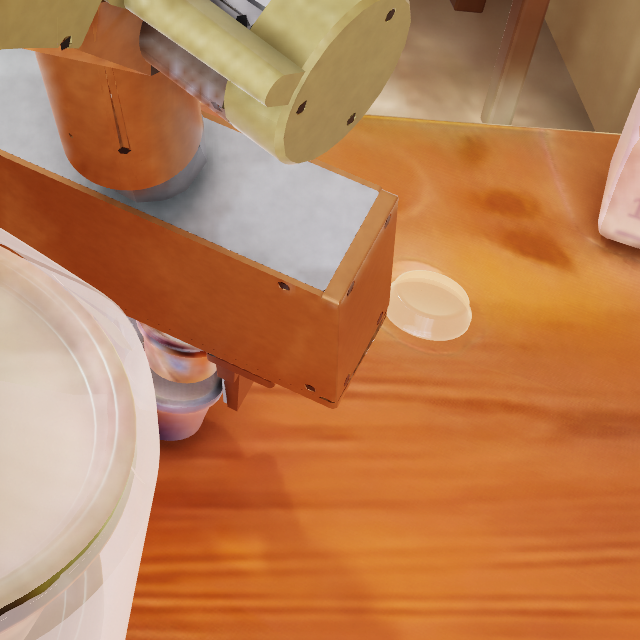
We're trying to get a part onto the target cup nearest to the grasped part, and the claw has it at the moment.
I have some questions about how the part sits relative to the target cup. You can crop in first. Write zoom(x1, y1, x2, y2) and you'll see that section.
zoom(80, 250, 300, 470)
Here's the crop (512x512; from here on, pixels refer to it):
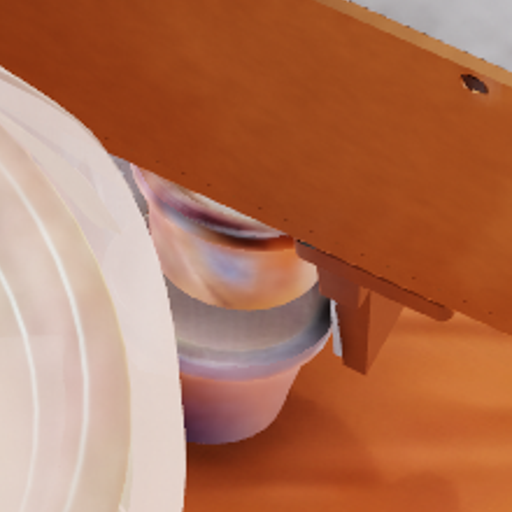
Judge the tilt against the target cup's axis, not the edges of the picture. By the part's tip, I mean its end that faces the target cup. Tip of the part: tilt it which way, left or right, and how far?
2° to the left
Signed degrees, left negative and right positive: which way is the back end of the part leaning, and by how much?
-2°
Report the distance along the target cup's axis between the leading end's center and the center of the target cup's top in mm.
4 mm
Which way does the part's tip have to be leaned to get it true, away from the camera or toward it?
Toward
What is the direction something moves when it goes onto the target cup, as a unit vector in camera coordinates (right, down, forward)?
[-0.21, 0.75, 0.62]
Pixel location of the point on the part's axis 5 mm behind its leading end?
(241, 229)
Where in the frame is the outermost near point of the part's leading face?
(225, 312)
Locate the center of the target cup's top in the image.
(221, 279)
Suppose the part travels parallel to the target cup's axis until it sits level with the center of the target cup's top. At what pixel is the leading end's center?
(234, 266)
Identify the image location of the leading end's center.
(238, 249)
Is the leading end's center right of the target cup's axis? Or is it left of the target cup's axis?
right
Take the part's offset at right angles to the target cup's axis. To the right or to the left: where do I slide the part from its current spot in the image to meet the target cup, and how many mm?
To the left, 2 mm
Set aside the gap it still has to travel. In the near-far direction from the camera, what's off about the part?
It's too far from the camera.
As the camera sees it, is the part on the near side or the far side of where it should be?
the far side
